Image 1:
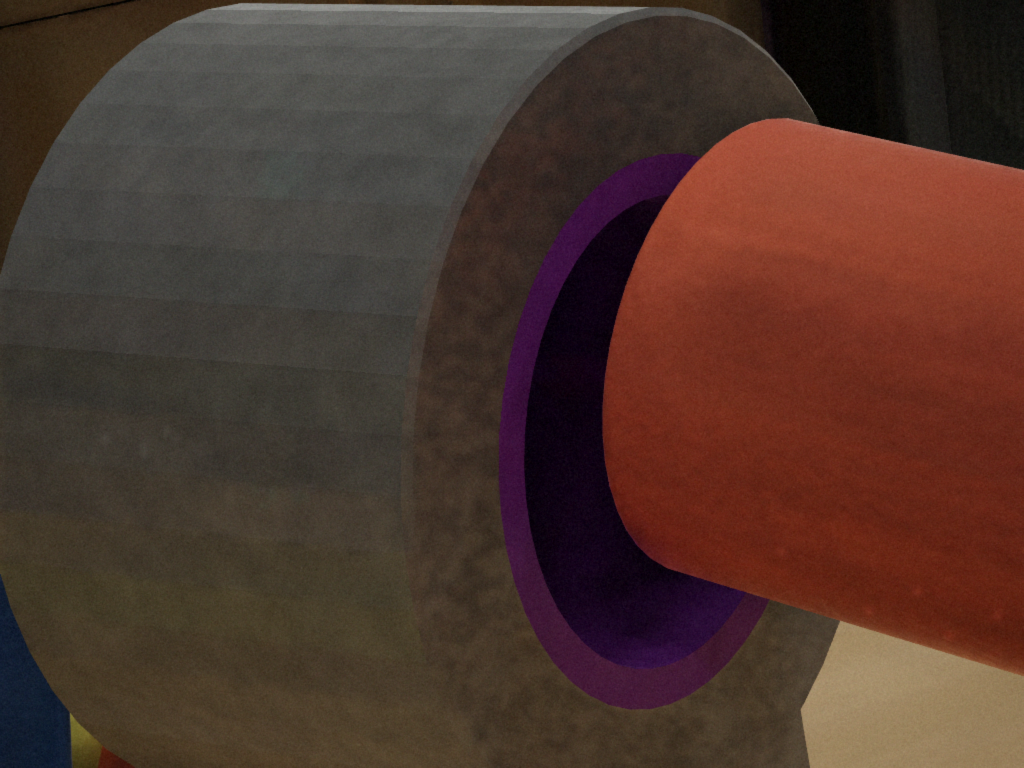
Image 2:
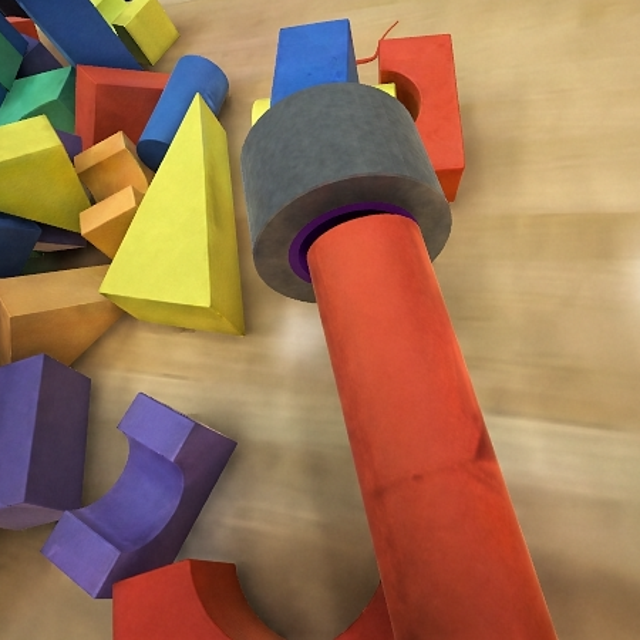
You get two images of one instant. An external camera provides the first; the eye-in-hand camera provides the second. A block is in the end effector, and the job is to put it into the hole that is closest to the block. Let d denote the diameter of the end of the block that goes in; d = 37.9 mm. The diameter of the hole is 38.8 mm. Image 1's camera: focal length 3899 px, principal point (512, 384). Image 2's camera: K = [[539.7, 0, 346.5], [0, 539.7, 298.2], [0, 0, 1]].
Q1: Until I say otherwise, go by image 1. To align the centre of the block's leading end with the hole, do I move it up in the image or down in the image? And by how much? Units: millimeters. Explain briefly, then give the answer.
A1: Leading end at (734, 345), hole at (665, 431)
Gap along the axis ≈ 5.0 mm
Pushed straight in, it lands at (682, 342)
Its miss has a component of 90.9 px up in the image
Scale that way ≈ 12.37 px/mm
Offset = 90.9 / 12.37 = 7.3 mm
So: Down, 7.3 mm

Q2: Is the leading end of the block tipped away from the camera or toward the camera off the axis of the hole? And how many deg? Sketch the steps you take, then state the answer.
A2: If it were straight, the block would be seen about 57° from end-on
It's seen about 59° from end-on
Its rear end leans 59 - 57 = 2° away from the camera, so its leading end points toward the camera
So: Toward, 2°

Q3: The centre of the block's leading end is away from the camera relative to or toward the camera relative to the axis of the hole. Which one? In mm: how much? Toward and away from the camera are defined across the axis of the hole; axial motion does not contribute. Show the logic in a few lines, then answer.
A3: Image 1: leading end at (734, 345), hole at (665, 431)
Image 2: leading end at (363, 246), hole at (354, 248)
Let g be the gap along the axis, d the offset away from image 1's camera, and s the offset downward in image 1
s ≈ -7.3 mm
In image 1 it looks 4.9 mm out along the axis: 0.83 g + 0.55 d + 0.01 s = 4.9
In image 2 it looks 2.9 mm across the axis (right is positive): 0.98 d - 0.19 s = 2.9
Solving: g = 5.0 mm, d = 1.5 mm
So: Away, 1.5 mm

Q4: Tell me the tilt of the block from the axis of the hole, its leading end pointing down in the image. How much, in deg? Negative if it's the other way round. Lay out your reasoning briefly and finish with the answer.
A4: Leading end at (734, 345)
20 mm back along its center line: (949, 401)
If it were straight, that would be at (952, 360)
The difference has a component of 41.1 px down in the image
At about 12.94 px/mm, that's 41.1 / 12.94 = 3.2 mm
Its rear end leans asin(3.2 / 20) = 9° that way, so its leading end points up in the image
So: -9
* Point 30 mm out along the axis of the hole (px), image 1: (992, 460)
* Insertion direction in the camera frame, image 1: [-0.81, -0.06, 0.59]
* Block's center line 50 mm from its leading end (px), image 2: (404, 395)
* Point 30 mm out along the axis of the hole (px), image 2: (375, 324)
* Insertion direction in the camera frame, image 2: [-0.20, -0.82, 0.53]
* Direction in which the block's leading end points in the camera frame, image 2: [-0.23, -0.90, 0.38]
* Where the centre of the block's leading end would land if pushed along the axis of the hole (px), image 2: (360, 234)
